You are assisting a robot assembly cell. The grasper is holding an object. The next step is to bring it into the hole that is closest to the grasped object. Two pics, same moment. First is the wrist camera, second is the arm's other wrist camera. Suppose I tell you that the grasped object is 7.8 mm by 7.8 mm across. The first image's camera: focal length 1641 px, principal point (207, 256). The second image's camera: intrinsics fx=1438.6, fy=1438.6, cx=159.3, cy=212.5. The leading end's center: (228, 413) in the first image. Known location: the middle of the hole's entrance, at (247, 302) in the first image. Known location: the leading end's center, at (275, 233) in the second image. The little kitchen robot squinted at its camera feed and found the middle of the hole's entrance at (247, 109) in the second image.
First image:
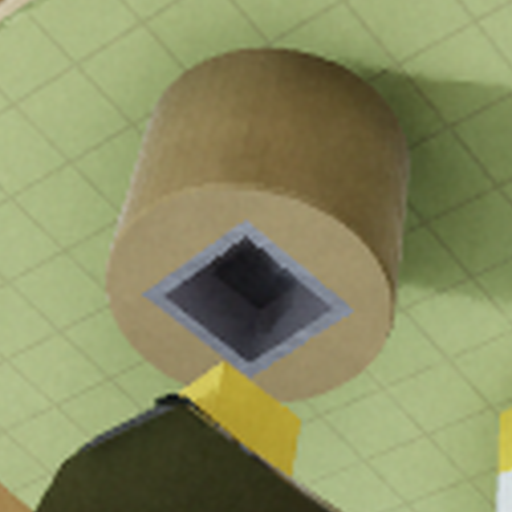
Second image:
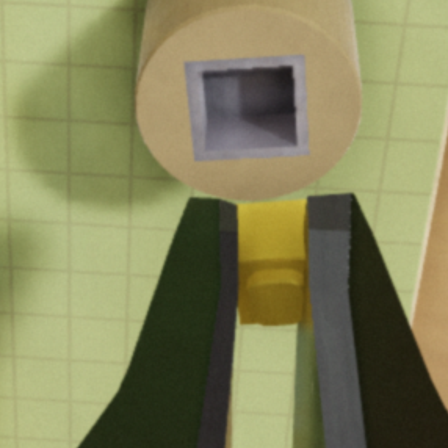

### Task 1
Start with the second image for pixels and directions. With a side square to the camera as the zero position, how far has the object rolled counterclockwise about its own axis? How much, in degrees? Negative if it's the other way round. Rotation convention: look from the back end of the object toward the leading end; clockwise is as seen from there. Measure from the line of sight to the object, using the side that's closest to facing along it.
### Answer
+4
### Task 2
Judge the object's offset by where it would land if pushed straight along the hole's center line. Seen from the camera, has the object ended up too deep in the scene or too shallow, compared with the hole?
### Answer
Too deep
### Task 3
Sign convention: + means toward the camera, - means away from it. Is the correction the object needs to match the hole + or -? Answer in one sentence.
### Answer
The correction is +.
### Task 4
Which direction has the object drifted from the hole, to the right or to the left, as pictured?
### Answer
It has drifted to the right.
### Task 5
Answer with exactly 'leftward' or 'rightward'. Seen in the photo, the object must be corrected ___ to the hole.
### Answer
leftward
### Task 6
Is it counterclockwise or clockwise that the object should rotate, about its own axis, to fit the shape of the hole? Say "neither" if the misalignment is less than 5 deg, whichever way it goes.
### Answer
neither
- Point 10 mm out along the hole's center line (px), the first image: (231, 385)
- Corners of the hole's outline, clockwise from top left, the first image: (163, 295), (245, 236), (333, 308), (249, 363)
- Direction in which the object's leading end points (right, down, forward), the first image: [0.16, -0.65, 0.74]
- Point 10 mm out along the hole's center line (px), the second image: (247, 160)
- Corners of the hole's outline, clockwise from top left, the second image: (196, 71), (292, 65), (297, 146), (204, 151)
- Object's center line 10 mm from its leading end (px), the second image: (276, 295)
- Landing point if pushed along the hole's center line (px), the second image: (274, 138)
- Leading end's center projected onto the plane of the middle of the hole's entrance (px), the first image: (257, 261)
